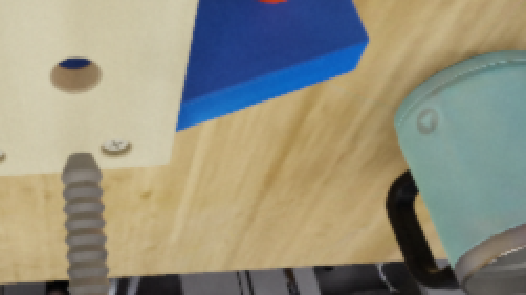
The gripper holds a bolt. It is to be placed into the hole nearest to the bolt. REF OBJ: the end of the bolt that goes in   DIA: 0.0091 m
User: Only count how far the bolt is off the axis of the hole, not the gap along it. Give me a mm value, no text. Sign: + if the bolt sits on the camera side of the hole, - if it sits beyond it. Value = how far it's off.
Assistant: 4.5
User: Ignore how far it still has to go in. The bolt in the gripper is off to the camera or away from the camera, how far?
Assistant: To the camera, 4.5 mm.
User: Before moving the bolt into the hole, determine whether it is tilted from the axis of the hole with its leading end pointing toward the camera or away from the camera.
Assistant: Toward
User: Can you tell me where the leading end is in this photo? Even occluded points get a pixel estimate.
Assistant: (80, 156)
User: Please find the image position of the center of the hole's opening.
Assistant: (75, 76)
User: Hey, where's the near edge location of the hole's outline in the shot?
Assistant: (74, 59)
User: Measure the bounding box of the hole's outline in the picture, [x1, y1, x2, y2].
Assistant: [52, 59, 100, 92]
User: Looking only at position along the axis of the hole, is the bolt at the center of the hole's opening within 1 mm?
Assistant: No
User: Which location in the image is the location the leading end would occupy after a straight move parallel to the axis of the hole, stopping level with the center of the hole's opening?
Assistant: (73, 64)
